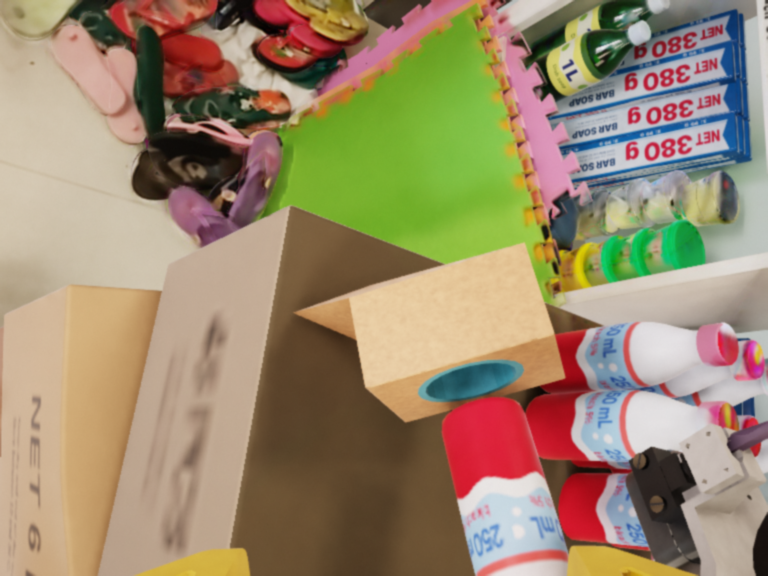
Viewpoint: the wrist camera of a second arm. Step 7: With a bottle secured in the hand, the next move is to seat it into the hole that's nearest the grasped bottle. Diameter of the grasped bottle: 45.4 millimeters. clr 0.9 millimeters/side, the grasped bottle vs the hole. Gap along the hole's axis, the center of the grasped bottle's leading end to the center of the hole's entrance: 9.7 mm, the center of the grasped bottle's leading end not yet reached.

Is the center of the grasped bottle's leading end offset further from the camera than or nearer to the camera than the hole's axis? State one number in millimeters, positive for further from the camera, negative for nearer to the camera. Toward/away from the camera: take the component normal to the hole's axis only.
28.7
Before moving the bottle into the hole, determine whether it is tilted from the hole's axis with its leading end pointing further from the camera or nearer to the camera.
further
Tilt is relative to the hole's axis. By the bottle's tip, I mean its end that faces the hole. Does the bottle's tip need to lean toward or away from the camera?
It needs to lean toward the camera.
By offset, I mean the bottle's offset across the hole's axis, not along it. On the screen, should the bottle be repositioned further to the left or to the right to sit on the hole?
It should be repositioned further to the left.
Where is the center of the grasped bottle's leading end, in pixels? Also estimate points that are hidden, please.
(480, 414)
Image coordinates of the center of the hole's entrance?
(470, 382)
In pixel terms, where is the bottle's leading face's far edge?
(485, 430)
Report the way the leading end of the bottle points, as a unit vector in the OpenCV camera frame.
[-0.16, -0.79, 0.60]
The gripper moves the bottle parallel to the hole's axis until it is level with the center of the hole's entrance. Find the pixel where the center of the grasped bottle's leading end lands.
(476, 398)
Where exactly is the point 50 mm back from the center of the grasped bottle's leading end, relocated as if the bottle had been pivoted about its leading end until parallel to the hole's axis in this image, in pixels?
(504, 507)
